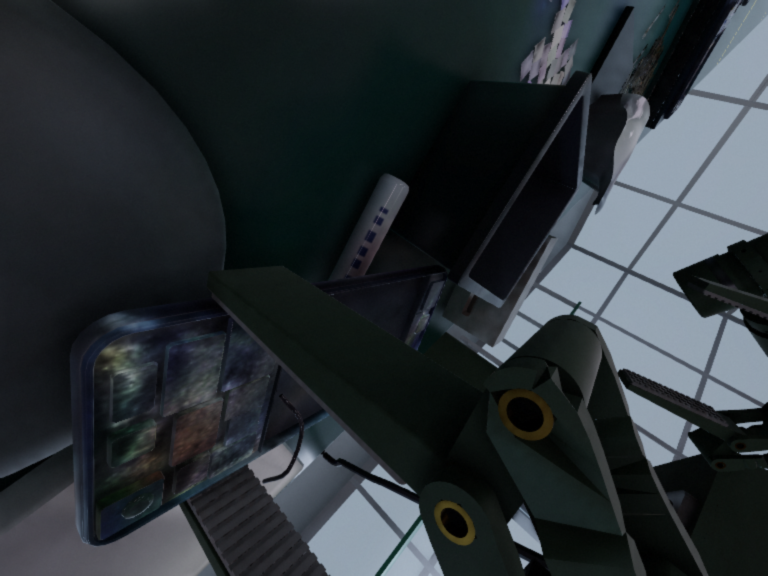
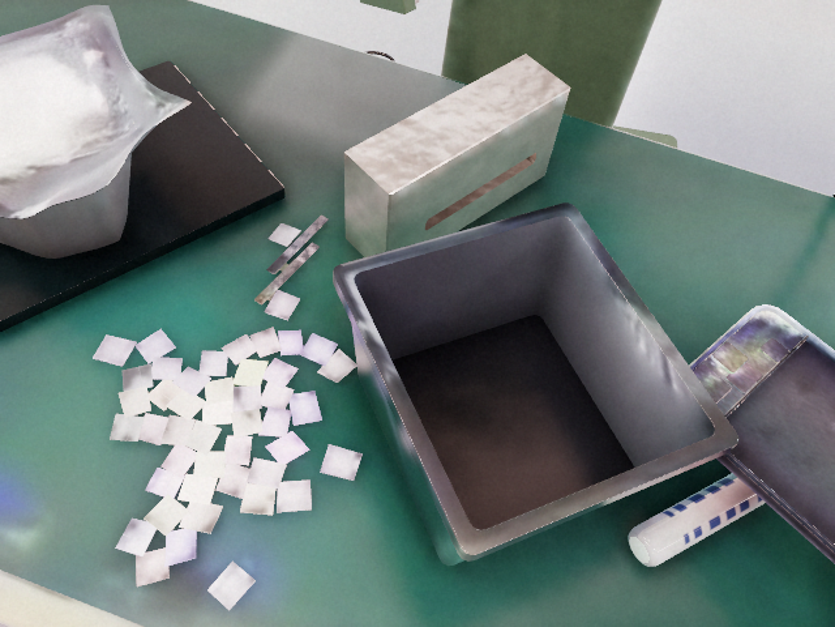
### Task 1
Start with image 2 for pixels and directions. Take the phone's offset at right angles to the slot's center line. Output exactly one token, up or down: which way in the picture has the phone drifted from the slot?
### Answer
up
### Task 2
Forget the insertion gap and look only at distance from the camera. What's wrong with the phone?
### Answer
Too close to the camera.
